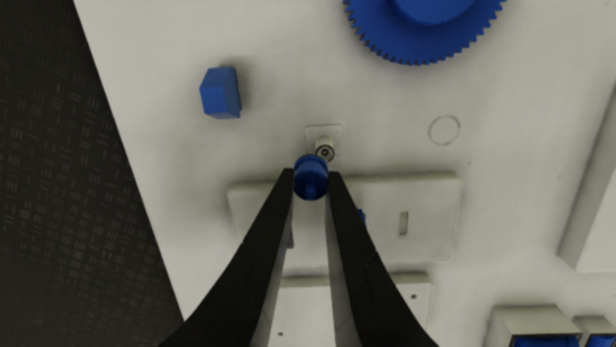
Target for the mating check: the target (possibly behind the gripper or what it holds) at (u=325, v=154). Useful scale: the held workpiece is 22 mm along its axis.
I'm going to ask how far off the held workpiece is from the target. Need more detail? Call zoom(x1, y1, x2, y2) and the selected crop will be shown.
zoom(260, 130, 360, 230)
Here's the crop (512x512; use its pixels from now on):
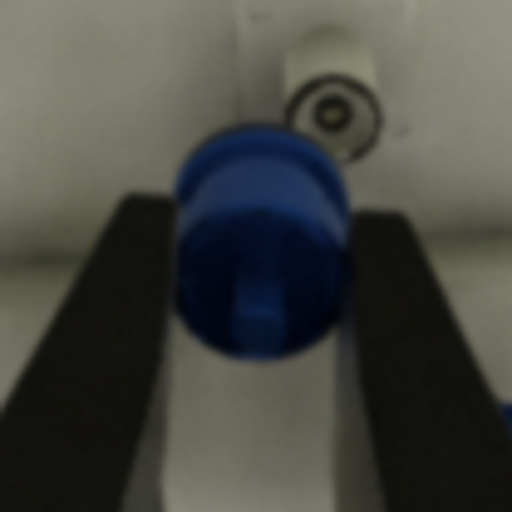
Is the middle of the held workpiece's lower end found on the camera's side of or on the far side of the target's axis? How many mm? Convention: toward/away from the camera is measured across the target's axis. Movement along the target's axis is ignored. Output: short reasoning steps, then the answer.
Leading end at (260, 201), target at (333, 122)
Gap along the axis ≈ 6.8 mm
Pushed straight on, it lands at (261, 171)
Its miss has a component of 47.1 px away from the camera
Scale that way ≈ 10.77 px/mm
Offset = 47.1 / 10.77 = 4.4 mm
Answer: 4.4 mm to the far side
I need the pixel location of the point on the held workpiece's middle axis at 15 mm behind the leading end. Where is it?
(259, 285)
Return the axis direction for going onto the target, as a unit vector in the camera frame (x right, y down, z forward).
[0.03, -0.41, 0.91]
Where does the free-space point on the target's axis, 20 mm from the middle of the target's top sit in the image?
(341, 216)
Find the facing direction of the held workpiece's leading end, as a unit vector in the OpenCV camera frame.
[0.01, -0.43, 0.90]
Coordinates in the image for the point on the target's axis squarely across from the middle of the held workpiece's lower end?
(336, 151)
